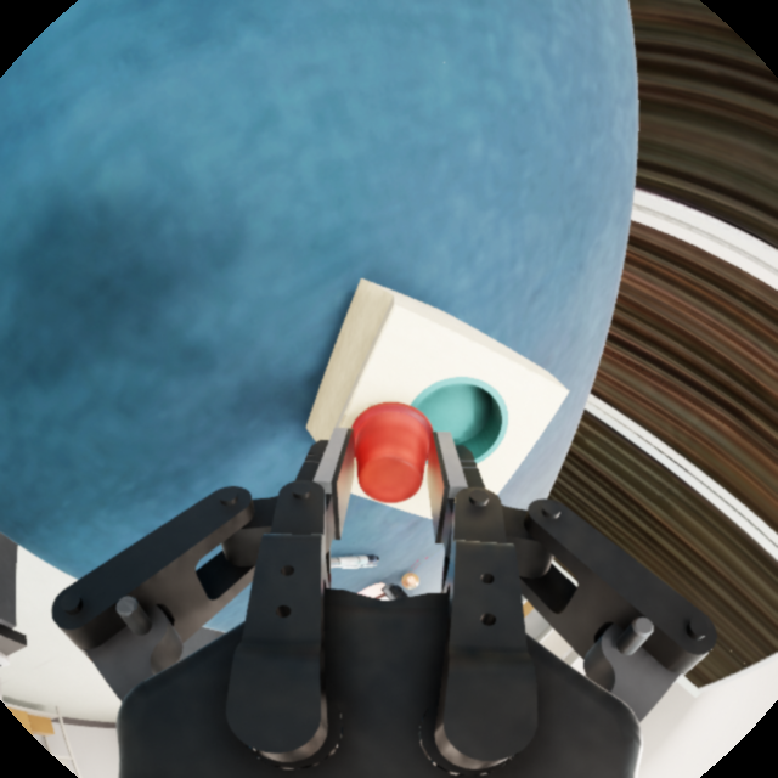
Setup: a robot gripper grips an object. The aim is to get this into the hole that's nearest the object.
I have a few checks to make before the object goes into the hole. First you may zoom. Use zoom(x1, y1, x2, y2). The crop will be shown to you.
zoom(220, 250, 540, 570)
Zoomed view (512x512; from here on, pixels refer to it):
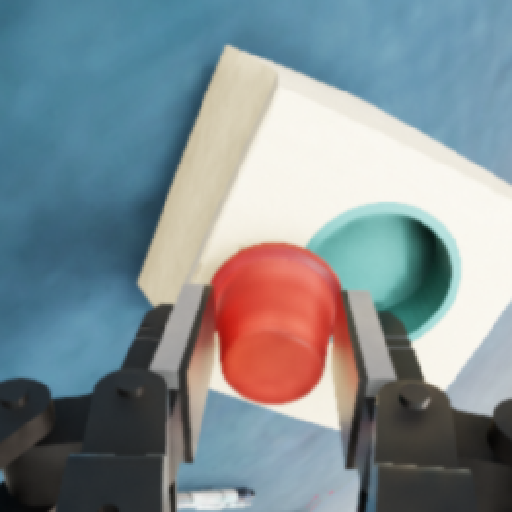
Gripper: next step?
Move the object 27 mm right. Then slide it straight in.
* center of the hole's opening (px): [379, 282]
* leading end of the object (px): [275, 302]
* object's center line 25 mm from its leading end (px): [272, 367]
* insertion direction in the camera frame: [0.01, -0.40, 0.92]
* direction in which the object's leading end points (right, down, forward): [0.03, -0.42, 0.91]
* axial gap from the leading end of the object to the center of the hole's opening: 2 mm
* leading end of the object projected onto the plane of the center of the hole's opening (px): [275, 298]
